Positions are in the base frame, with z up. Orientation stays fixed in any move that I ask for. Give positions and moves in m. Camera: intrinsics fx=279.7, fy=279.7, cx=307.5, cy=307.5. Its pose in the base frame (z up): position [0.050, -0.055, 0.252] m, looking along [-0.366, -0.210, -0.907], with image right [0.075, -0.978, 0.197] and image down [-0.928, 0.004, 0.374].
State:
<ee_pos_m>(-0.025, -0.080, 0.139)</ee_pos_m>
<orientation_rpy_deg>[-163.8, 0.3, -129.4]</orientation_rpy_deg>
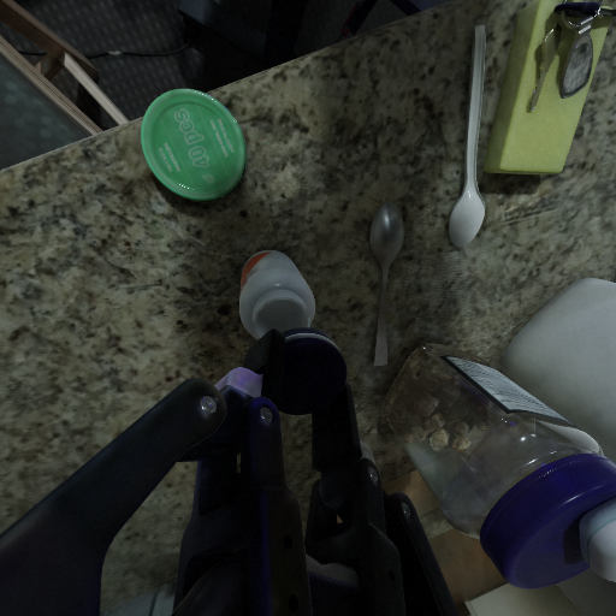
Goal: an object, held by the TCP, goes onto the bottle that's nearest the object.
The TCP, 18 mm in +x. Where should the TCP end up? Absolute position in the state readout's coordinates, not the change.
(-0.007, -0.080, 0.139)
